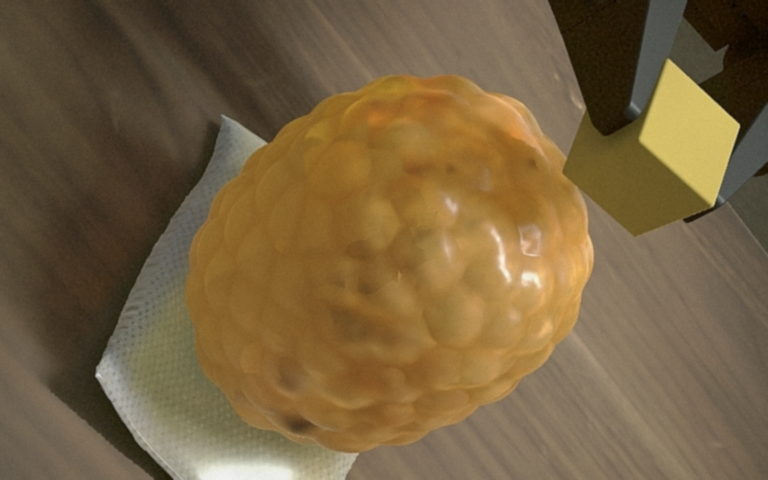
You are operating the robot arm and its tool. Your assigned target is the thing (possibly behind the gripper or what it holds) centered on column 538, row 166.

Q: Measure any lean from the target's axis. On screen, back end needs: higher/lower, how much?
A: Higher, 3°

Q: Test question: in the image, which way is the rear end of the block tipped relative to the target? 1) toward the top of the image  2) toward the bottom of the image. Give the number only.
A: 2

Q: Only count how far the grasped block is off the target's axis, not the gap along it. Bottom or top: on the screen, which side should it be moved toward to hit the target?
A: top

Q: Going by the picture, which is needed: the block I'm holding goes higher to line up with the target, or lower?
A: higher

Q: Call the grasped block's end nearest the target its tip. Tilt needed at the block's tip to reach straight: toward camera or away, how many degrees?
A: Toward, 7°

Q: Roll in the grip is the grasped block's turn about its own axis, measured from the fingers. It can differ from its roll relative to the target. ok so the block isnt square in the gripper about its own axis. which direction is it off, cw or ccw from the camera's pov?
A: ccw
